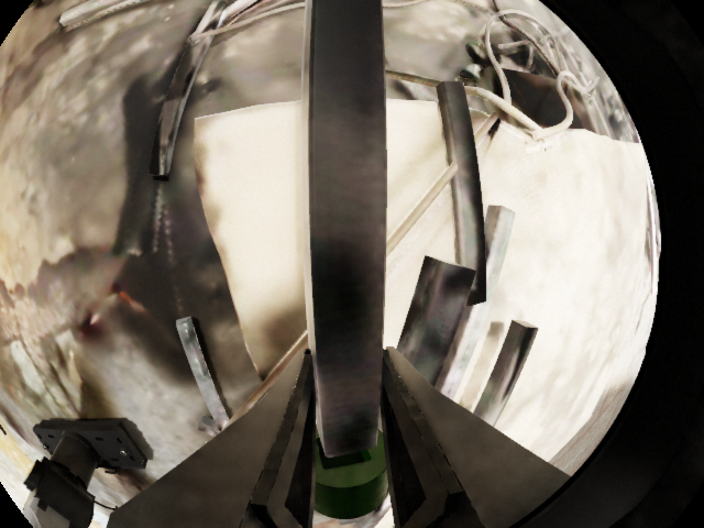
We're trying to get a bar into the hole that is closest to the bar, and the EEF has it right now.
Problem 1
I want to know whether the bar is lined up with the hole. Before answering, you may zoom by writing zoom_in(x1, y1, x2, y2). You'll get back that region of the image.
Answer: zoom_in(280, 248, 560, 528)
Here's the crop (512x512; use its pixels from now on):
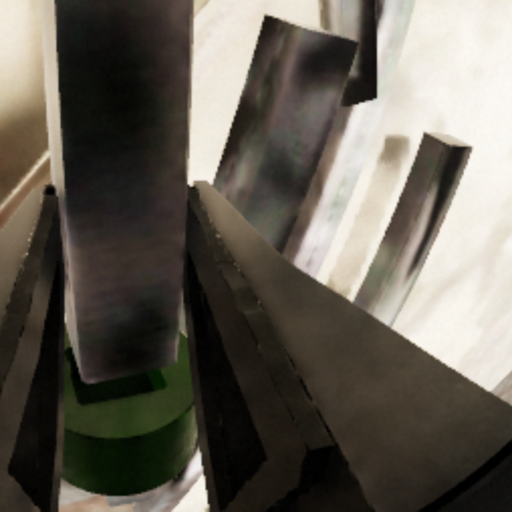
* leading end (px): (119,344)
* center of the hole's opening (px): (113,368)
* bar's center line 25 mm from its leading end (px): (117,265)
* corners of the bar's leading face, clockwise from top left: (65,324), (150,308), (178,364), (83,385)
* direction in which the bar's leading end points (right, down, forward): [0.01, 0.97, 0.24]
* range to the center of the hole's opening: 14.0 cm
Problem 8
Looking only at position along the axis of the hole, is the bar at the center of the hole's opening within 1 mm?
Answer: no
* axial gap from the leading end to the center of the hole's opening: 14.5 mm
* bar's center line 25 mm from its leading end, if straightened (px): (116,263)
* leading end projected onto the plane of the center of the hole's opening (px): (121,381)
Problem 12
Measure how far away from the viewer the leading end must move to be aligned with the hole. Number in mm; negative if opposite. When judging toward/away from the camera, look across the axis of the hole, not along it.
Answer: 4.7
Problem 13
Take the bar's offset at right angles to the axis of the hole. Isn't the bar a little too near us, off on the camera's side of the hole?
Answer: Yes
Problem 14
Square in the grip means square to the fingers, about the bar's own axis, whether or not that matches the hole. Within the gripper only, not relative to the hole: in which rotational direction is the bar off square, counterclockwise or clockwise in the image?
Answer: Counterclockwise
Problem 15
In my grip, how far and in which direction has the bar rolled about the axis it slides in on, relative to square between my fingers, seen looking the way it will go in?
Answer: 14° counterclockwise
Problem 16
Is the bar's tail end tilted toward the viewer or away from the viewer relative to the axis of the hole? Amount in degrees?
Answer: 1° toward
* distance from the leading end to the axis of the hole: 5.0 mm
